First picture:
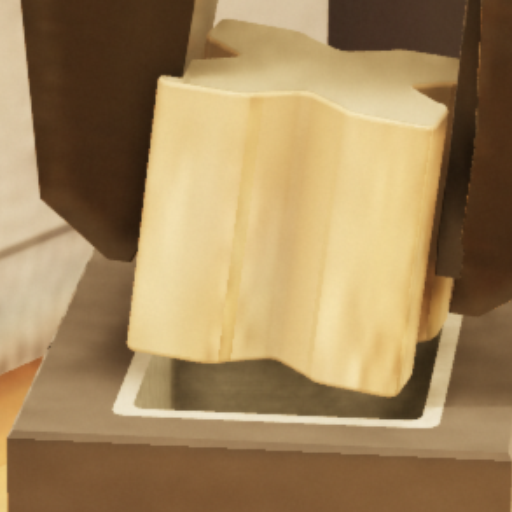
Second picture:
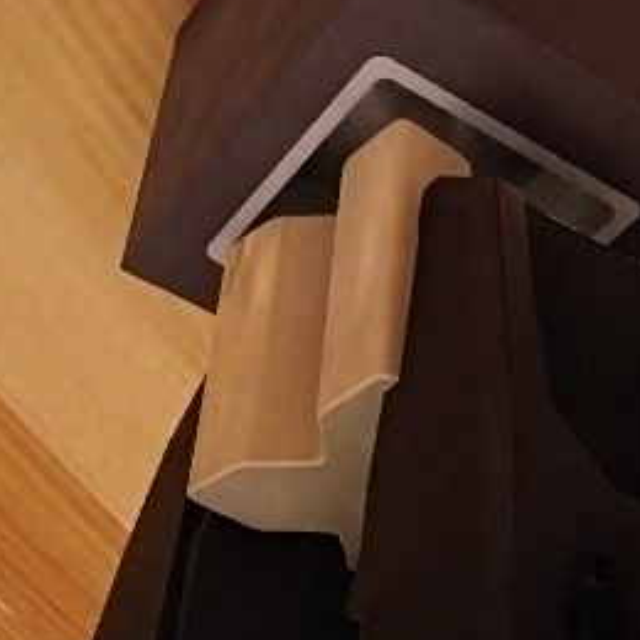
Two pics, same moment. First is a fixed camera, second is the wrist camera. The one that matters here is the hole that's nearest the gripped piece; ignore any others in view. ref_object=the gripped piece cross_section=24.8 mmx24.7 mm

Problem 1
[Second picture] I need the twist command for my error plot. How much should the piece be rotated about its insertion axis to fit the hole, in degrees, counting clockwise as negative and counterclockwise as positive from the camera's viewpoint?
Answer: 6°

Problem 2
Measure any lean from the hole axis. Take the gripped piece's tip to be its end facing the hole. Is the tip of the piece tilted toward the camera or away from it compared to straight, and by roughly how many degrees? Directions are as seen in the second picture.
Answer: Toward the camera, 7°

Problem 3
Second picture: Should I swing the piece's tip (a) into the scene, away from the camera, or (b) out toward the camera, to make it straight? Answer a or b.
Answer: a

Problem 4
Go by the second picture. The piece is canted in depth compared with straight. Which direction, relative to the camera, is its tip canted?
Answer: Toward the camera
